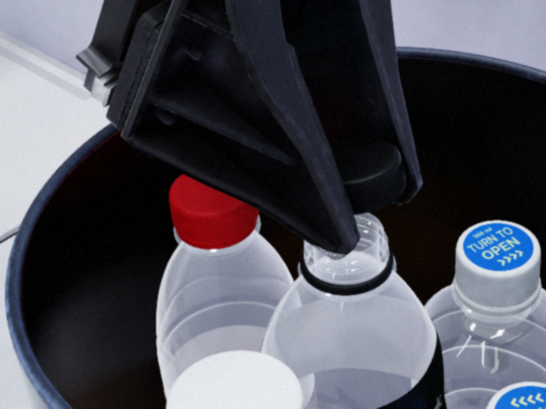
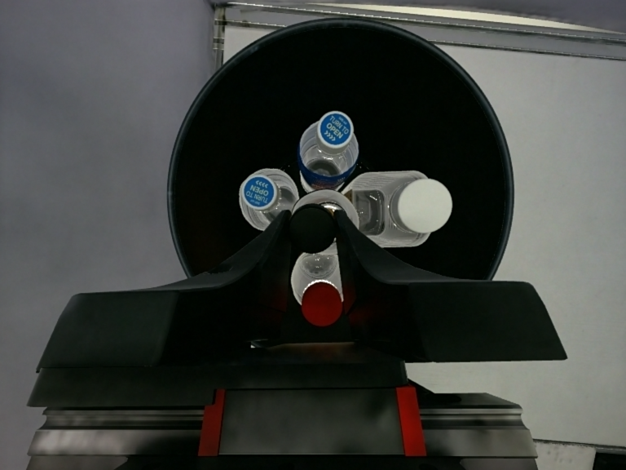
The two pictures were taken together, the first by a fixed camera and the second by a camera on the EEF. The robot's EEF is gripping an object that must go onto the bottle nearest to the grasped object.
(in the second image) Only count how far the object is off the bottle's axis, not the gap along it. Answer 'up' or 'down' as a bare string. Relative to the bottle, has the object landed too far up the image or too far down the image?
down
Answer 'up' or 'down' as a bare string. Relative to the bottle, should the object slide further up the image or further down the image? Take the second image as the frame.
up
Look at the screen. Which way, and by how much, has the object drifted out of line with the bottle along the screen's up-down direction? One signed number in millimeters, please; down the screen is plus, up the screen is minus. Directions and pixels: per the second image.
+2.1 mm
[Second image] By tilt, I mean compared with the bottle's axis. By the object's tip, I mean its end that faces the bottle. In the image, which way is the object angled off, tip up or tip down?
Tip up
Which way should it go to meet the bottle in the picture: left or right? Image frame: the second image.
Right
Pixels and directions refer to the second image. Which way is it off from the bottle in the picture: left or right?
Left
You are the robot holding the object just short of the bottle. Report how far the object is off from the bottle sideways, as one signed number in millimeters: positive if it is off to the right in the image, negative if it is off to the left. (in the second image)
-11.1 mm
